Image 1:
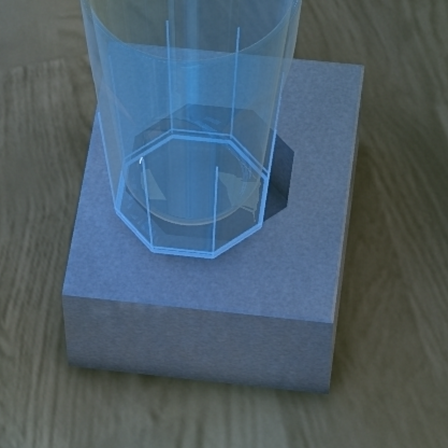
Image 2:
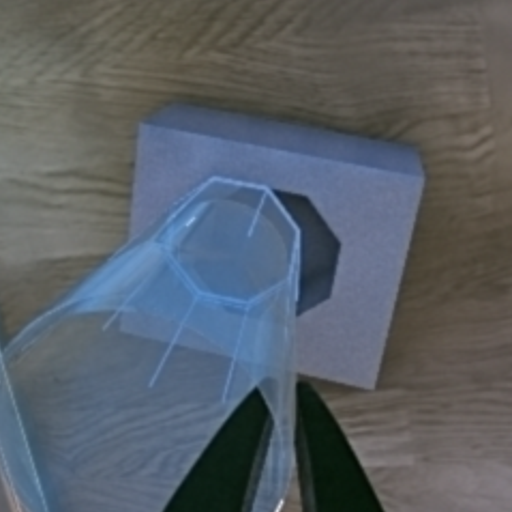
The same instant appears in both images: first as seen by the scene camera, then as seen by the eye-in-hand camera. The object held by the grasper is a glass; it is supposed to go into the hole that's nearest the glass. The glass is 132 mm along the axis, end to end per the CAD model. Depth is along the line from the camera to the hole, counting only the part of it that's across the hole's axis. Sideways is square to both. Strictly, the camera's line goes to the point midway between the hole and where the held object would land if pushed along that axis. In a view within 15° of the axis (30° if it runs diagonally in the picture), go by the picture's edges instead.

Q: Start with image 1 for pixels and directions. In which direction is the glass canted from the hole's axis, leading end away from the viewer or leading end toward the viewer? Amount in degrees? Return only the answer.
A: 1 deg toward

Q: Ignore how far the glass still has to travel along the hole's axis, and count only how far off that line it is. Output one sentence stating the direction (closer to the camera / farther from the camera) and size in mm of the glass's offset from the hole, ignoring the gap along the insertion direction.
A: The glass is 15 mm closer to the camera.

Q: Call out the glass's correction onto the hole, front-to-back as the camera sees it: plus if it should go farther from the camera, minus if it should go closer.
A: +15 mm
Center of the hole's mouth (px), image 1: [210, 171]
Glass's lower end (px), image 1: [192, 197]
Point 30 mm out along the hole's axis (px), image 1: [209, 125]
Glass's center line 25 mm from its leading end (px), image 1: [192, 159]
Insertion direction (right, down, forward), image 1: [0.04, 0.54, 0.84]
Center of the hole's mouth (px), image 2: [265, 256]
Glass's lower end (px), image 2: [232, 241]
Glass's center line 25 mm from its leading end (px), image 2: [220, 265]
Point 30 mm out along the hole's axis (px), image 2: [253, 286]
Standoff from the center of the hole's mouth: 3 mm
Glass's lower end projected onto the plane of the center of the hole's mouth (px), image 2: [233, 238]
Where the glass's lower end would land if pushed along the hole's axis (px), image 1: [192, 201]
